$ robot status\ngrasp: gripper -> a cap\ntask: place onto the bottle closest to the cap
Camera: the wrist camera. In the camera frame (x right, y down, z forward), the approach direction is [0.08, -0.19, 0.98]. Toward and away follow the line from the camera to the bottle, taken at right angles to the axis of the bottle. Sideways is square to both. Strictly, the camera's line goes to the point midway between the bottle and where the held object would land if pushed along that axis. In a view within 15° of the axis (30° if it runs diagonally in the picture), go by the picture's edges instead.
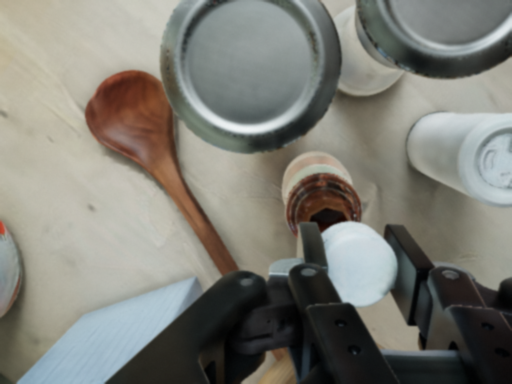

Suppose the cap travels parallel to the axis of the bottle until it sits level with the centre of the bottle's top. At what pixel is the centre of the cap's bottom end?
[338, 232]
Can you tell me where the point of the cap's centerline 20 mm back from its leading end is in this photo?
[359, 272]
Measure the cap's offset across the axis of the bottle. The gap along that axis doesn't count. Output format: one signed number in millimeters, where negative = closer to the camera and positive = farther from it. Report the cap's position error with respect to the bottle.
3
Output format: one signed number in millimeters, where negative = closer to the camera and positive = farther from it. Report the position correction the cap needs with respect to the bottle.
-3
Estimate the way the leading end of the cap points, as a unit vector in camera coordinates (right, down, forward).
[0.01, -0.12, 0.99]
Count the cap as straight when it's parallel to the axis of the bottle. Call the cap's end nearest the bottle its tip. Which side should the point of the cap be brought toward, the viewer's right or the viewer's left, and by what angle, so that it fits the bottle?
The viewer's right, 5°
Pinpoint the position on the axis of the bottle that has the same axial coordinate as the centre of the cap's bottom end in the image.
[336, 253]
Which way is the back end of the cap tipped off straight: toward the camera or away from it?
The back end is tipped toward the camera.
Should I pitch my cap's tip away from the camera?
No.
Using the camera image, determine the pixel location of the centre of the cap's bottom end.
[348, 257]
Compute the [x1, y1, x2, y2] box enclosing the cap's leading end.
[311, 221, 385, 293]
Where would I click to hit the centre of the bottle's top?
[328, 229]
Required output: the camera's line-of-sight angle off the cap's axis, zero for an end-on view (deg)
19°
